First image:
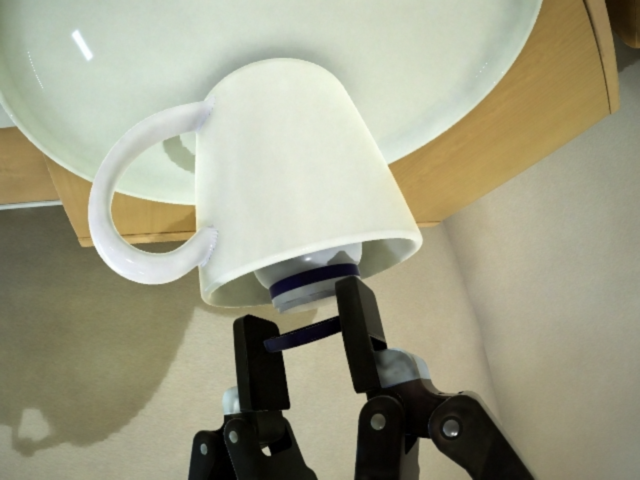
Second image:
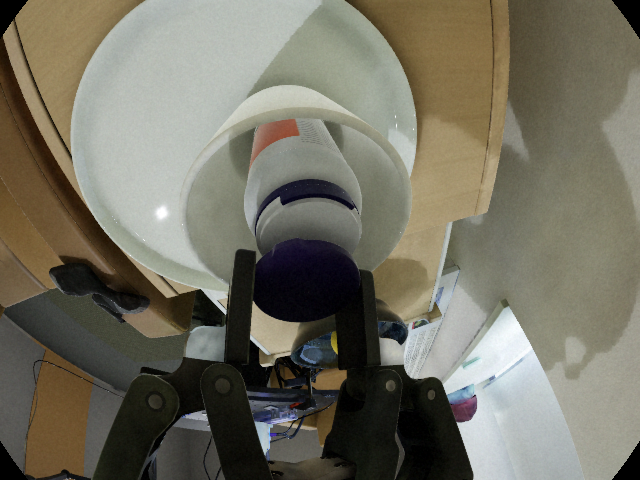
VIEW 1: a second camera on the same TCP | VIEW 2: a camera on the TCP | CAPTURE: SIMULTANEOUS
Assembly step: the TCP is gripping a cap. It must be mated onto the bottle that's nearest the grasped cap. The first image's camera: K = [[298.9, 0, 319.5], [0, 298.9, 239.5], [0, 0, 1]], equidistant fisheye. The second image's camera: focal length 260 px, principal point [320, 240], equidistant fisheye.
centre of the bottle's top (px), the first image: [320, 304]
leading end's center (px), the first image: [313, 324]
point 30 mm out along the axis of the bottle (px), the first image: [339, 372]
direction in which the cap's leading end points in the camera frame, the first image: [-0.32, -0.92, 0.23]
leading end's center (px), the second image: [304, 281]
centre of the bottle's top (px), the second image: [311, 243]
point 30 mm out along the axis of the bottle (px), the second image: [326, 319]
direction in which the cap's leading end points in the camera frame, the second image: [-0.16, -0.61, 0.78]
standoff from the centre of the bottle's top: 8 mm
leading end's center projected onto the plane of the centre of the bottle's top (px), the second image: [302, 264]
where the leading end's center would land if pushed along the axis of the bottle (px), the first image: [307, 305]
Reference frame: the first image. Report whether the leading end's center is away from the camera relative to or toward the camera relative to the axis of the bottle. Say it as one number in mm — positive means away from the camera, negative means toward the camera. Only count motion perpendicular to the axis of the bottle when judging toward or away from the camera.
-10
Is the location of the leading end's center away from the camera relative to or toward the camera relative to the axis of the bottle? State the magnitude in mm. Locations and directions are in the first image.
toward, 10 mm
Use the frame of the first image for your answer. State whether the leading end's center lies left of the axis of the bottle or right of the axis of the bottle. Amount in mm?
left, 5 mm
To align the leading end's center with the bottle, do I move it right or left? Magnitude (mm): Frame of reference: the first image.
right, 5 mm
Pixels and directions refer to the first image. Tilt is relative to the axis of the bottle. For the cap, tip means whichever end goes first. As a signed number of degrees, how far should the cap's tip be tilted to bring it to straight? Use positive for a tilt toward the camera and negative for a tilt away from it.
-3.5°
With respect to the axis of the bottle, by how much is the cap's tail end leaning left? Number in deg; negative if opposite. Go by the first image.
-3.5
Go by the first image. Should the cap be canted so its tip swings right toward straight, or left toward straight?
Right
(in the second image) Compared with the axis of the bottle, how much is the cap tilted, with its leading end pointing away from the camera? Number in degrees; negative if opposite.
4.9
